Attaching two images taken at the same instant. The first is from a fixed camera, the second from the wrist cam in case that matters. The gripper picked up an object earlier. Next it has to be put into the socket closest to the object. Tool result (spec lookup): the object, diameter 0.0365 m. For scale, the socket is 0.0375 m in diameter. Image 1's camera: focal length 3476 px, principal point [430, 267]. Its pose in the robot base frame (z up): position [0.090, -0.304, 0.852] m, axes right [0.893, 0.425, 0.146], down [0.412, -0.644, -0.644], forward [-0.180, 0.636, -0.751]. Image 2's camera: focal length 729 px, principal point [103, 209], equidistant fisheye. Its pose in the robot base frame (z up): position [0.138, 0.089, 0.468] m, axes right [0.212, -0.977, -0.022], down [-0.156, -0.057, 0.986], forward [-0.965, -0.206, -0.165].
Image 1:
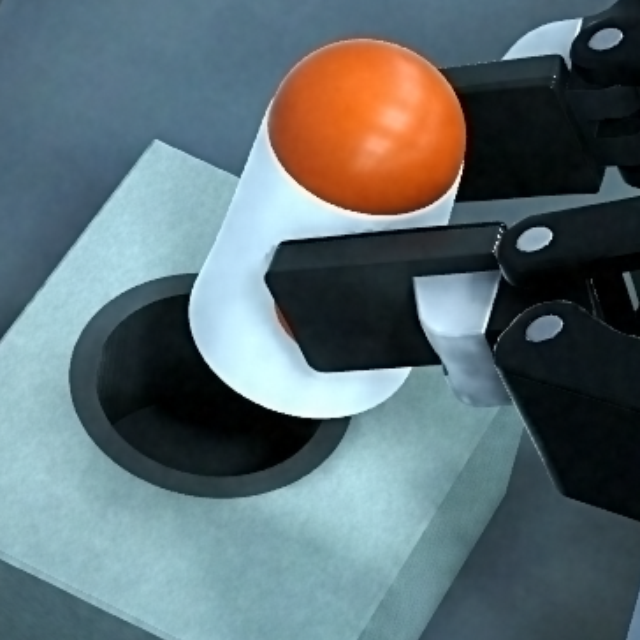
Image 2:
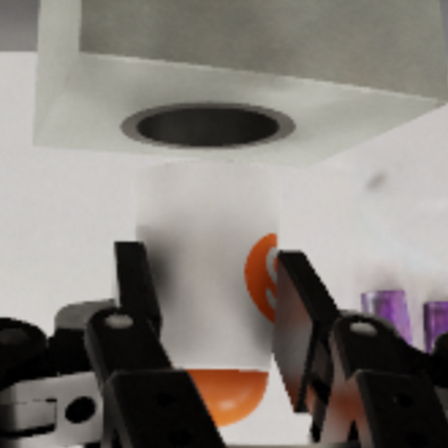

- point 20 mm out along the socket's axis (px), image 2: [208, 204]
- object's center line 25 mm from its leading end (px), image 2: [205, 287]

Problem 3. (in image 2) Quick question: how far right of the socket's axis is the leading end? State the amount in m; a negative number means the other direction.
-0.0004
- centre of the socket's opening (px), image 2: [207, 128]
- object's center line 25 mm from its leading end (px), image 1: [337, 223]

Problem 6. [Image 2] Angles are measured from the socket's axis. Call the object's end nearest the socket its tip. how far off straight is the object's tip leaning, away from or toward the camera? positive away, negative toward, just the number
+5°

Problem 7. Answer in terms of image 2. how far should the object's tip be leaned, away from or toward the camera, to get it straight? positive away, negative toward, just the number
-5°
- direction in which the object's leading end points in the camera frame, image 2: [0.04, -0.97, 0.25]
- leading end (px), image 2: [206, 184]
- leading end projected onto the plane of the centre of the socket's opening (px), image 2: [206, 114]
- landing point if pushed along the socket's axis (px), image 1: [290, 393]
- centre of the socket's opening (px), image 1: [212, 382]

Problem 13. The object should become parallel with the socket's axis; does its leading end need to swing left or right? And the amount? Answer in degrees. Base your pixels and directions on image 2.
0 deg
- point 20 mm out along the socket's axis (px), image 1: [225, 303]

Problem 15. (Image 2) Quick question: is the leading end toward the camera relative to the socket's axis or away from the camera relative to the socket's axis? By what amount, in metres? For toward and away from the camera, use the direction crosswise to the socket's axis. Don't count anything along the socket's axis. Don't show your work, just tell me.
0.0126 m toward

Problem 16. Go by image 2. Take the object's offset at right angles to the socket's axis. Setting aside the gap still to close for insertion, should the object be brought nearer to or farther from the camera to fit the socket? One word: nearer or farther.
farther
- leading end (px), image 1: [303, 325]
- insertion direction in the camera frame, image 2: [0.02, -0.99, 0.16]
